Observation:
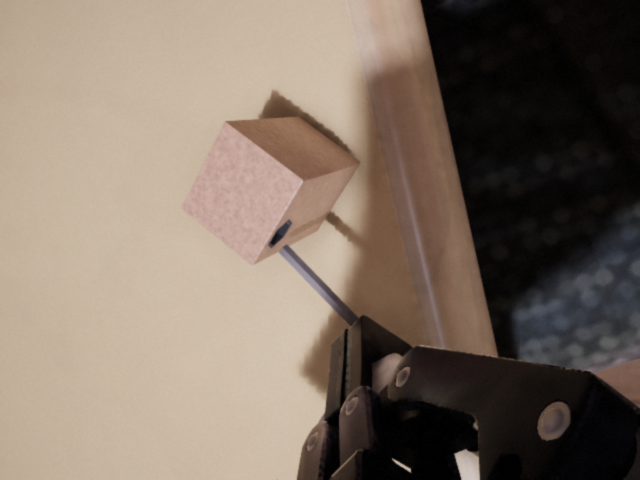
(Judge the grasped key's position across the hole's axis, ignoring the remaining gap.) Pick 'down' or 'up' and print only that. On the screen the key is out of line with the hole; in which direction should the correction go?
up

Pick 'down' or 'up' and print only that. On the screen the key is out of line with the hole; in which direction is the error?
down

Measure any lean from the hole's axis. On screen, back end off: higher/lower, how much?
Lower, 8°

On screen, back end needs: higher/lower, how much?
Higher, 8°

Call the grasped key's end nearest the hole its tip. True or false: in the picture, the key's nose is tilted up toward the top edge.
True
